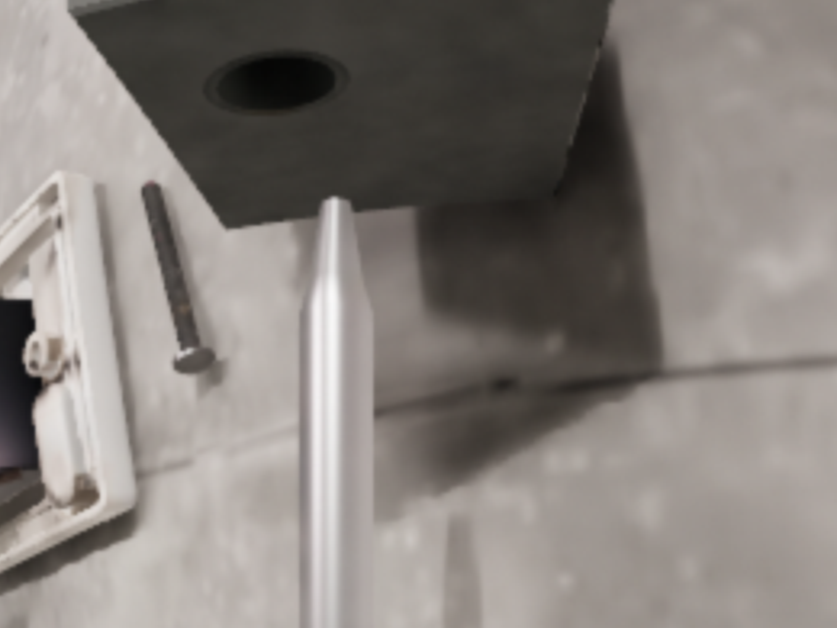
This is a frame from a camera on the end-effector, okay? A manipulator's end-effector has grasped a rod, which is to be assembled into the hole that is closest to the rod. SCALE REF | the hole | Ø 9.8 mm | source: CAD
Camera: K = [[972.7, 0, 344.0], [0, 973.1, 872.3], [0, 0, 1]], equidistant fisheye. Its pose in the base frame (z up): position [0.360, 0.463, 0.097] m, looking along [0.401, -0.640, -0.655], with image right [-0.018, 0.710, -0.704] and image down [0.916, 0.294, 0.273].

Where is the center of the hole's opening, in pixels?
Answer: (276, 84)

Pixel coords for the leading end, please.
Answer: (336, 204)

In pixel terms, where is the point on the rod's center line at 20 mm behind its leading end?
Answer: (336, 433)

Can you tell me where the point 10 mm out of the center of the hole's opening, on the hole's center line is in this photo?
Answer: (287, 184)

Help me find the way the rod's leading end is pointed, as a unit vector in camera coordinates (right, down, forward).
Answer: [0.00, -0.97, -0.26]

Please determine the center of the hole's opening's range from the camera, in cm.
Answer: 8.9 cm

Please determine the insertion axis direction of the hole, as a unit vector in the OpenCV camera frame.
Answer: [-0.10, -0.95, -0.29]

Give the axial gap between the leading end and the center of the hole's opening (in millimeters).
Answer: 12.2

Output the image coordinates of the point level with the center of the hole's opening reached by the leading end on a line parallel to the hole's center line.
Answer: (322, 81)

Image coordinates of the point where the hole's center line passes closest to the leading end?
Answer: (289, 207)

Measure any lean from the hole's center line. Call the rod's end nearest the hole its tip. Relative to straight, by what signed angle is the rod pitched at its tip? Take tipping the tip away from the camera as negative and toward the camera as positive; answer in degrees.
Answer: -2.2°

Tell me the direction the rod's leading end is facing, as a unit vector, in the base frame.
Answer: [-0.99, -0.12, -0.09]

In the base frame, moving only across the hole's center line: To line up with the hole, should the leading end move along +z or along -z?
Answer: +z

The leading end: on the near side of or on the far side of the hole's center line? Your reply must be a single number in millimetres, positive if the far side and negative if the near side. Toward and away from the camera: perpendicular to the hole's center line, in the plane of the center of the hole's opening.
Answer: 0.2

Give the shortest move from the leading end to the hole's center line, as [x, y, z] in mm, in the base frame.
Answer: [0.4, -2.5, 2.8]

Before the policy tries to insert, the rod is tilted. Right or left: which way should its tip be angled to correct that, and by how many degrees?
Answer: Left, 5.4 degrees

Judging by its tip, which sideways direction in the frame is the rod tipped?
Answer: Right
